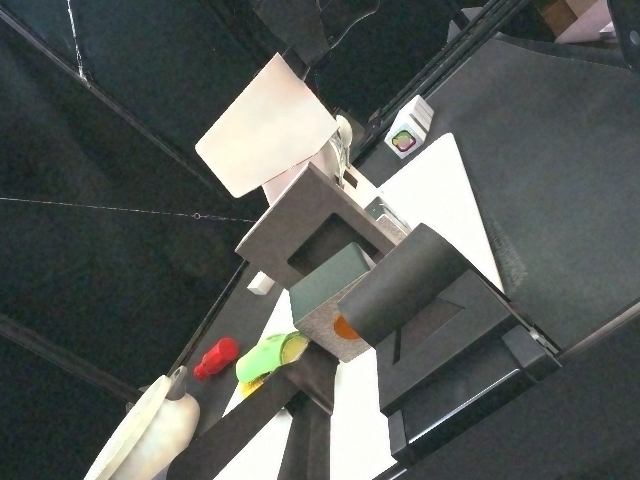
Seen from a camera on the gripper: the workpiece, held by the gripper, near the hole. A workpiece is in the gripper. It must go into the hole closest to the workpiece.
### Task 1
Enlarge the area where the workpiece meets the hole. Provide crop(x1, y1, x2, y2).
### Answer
crop(270, 170, 450, 350)
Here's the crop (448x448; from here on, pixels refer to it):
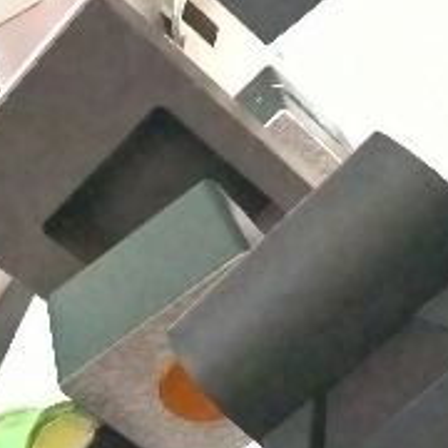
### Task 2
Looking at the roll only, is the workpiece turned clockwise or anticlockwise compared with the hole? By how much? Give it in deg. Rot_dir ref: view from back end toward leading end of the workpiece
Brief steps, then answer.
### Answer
Across its leading end, its midline runs from (105, 346) to (263, 232)
Matched to the hole, that would run from (115, 353) to (253, 223)
So it's rolled about 9° clockwise
Final answer: Clockwise, 9 degrees
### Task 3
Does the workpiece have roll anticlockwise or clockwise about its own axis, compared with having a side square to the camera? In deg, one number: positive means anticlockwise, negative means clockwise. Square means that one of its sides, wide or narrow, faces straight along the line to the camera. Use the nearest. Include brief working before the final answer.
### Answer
Across its leading end, its midline runs from (105, 346) to (263, 232)
Square to the camera, that would run from (88, 326) to (276, 255)
So it's rolled about 20° anticlockwise
Final answer: 20
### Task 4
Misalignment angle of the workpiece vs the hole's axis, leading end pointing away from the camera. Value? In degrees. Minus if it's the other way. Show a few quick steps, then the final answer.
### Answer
Leading end at (182, 291)
10 mm back along its center line: (196, 329)
If it were straight, that would be at (185, 322)
The difference has a component of 8.9 px further from the camera
At about 4.95 px/mm, that's 8.9 / 4.95 = 1.8 mm
Its back end leans asin(1.8 / 10) = 10° that way, so its leading end points nearer to the camera
Final answer: -10
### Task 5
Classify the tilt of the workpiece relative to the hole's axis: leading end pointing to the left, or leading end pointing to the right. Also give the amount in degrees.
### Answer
Left, 11 degrees
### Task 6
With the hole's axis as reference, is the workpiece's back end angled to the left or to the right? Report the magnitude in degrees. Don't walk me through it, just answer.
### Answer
Right, 11 degrees
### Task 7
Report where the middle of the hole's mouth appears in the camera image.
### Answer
(164, 223)
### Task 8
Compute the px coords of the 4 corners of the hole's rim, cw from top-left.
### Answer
(159, 101), (291, 217), (168, 329), (38, 228)
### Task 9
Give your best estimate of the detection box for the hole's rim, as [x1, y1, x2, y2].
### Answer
[38, 101, 291, 329]
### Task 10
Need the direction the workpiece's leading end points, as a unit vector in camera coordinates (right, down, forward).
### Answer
[-0.19, -0.52, 0.83]
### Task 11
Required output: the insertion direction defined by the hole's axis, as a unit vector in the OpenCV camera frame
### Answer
[0.02, -0.39, 0.92]
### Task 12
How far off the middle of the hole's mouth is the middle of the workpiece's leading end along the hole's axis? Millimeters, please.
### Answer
25.9 mm
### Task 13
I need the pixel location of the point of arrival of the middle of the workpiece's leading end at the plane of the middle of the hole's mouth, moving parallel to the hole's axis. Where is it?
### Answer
(175, 227)
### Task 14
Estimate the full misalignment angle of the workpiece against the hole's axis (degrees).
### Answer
15 degrees
